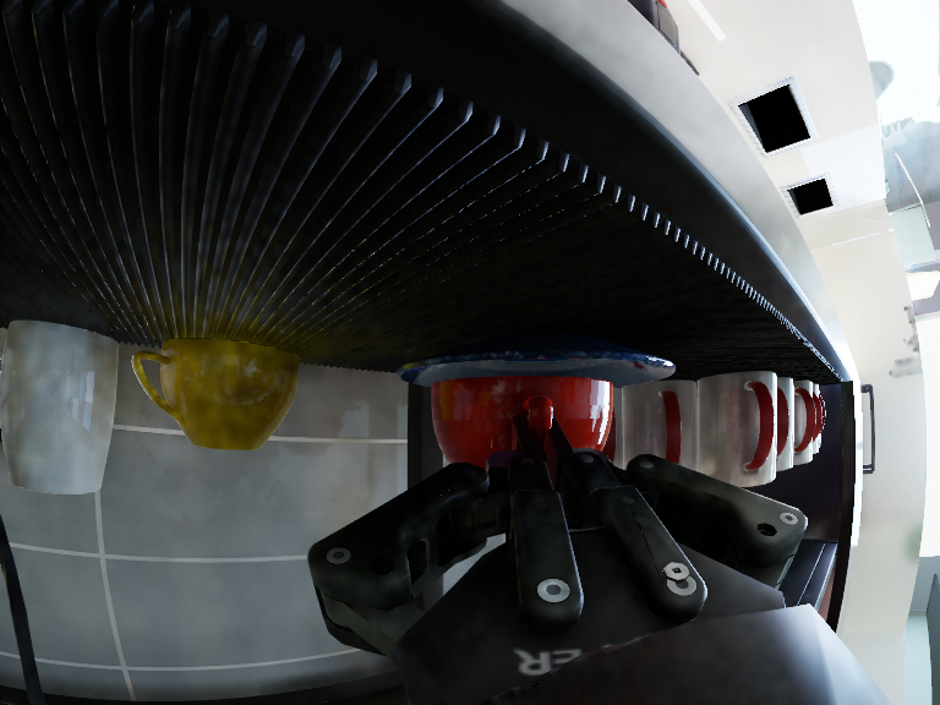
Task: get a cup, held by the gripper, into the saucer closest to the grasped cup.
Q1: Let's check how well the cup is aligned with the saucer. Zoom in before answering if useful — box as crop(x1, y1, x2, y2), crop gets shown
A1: crop(220, 140, 710, 630)
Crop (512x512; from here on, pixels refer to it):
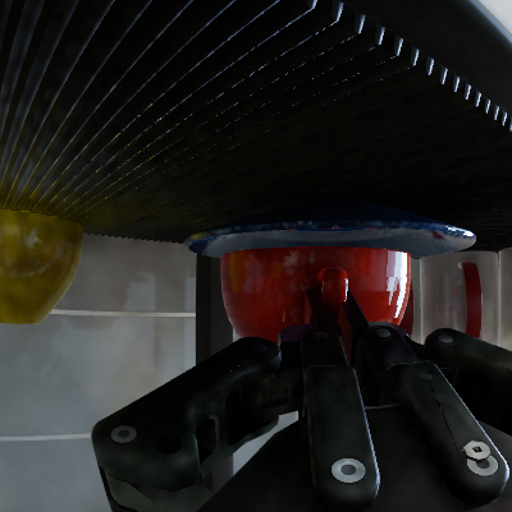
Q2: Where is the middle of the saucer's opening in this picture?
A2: [326, 248]
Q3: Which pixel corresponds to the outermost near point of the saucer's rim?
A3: [328, 227]
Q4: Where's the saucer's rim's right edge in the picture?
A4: [456, 244]
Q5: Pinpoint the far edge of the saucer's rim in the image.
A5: [325, 260]
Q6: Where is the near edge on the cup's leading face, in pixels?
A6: [314, 245]
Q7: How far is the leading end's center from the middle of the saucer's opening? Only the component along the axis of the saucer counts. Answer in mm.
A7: 3.4 mm
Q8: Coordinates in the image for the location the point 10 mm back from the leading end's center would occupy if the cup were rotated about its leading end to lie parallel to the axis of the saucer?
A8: [316, 276]
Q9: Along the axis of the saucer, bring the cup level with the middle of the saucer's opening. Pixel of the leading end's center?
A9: [315, 249]
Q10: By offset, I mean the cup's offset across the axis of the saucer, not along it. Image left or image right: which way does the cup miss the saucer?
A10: Image left
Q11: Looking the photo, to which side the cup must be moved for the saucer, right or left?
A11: Right
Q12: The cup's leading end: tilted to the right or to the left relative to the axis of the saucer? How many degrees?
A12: 1 degree right
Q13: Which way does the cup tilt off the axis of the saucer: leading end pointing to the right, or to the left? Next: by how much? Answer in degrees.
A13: 1 degree right
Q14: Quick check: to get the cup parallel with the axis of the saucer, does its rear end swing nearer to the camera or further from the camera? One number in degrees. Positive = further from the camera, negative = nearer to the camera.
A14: 0
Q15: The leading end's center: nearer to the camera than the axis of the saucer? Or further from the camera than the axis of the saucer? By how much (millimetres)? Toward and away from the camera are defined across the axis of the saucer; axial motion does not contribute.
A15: Unclear from this view: probably between 7.0 mm nearer and 17.0 mm further. I'd look again from closer, or from another side.
